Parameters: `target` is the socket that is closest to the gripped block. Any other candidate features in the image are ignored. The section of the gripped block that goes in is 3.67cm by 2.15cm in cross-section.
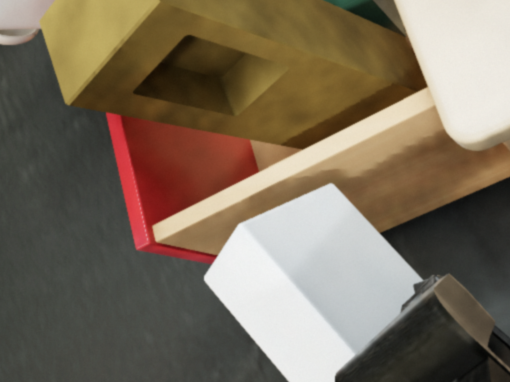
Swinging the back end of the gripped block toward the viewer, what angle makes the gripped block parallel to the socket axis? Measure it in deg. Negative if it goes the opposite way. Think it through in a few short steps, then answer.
If it were straight, the gripped block would be seen about 69° from end-on
It's seen about 75° from end-on
Its back end leans 75 - 69 = 6° away from the viewer, so its leading end points toward the viewer
Answer: 6
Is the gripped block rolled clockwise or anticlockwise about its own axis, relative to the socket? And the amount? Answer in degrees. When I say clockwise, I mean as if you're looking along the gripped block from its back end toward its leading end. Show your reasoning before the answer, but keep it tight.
Across its leading end, its midline runs from (250, 254) to (288, 199)
Matched to the socket, that would run from (245, 256) to (293, 198)
So it's rolled about 11° anticlockwise
Answer: 11° anticlockwise
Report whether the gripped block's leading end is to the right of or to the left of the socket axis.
left
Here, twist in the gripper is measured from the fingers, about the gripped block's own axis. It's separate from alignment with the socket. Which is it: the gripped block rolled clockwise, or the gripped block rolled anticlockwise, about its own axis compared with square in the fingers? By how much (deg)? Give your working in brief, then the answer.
Across its leading end, its midline runs from (250, 254) to (288, 199)
Square in the fingers, that would run from (243, 257) to (296, 197)
So it's rolled about 18° anticlockwise
Answer: 18° anticlockwise
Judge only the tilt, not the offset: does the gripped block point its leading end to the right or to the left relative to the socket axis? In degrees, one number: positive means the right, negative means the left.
-19
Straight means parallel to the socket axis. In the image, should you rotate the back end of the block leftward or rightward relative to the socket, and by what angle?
Leftward, 19°
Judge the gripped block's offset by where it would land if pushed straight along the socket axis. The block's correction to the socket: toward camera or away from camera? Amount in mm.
Away from camera, 3.4 mm.
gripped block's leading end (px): (269, 228)
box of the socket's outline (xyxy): [131, 33, 291, 116]
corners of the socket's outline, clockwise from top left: (186, 33), (291, 67), (236, 116), (131, 93)
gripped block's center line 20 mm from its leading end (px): (322, 288)
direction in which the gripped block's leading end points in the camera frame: [-0.65, -0.72, 0.24]
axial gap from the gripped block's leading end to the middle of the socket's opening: 47.5 mm
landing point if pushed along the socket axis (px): (206, 75)
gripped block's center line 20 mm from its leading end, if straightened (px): (298, 301)
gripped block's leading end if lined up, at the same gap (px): (276, 230)
